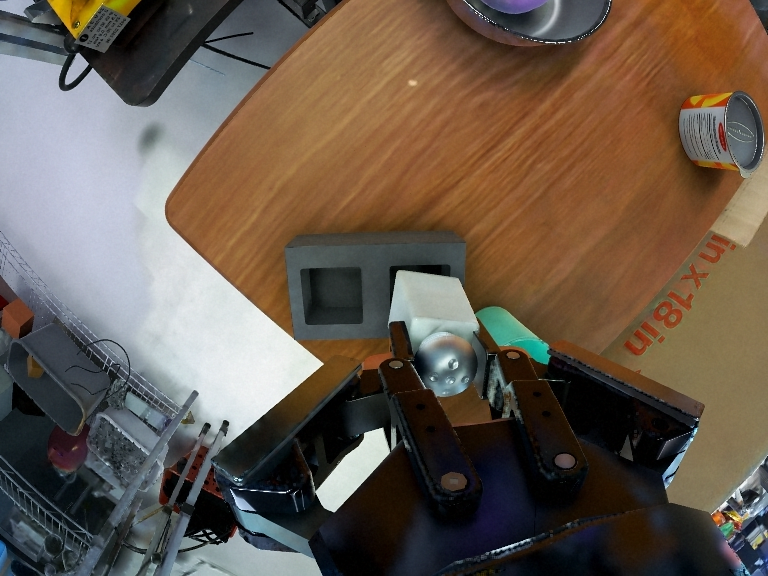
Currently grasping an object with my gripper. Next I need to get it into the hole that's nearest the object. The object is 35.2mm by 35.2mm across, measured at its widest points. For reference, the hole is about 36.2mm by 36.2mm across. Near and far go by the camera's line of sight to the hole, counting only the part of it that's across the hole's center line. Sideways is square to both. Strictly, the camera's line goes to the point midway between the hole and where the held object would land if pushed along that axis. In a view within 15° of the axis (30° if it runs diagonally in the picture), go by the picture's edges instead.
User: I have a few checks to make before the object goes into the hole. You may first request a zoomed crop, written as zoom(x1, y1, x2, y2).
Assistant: zoom(320, 230, 540, 450)
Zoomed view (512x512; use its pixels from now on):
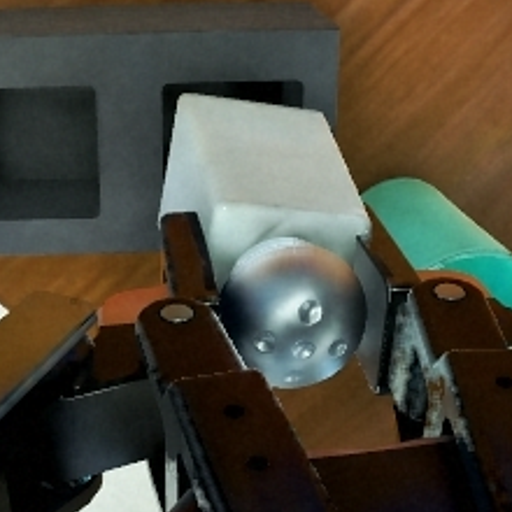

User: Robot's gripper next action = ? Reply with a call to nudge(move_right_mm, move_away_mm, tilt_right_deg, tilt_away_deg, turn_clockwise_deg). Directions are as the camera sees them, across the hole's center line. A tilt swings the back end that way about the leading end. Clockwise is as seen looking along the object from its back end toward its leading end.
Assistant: nudge(0.2, 0.2, 0, 0, -10)

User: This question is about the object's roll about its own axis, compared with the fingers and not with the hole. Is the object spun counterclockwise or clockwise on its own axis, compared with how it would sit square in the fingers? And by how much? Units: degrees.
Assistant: clockwise, 10°
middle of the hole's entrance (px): [232, 149]
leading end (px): [239, 170]
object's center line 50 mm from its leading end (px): [274, 266]
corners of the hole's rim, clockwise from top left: [161, 83], [304, 79], [299, 211], [163, 216]
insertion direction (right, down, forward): [-0.03, -0.32, 0.95]
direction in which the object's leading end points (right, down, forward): [-0.03, -0.32, 0.95]
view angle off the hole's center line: 21°
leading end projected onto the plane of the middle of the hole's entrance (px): [231, 148]
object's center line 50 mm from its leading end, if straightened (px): [273, 265]
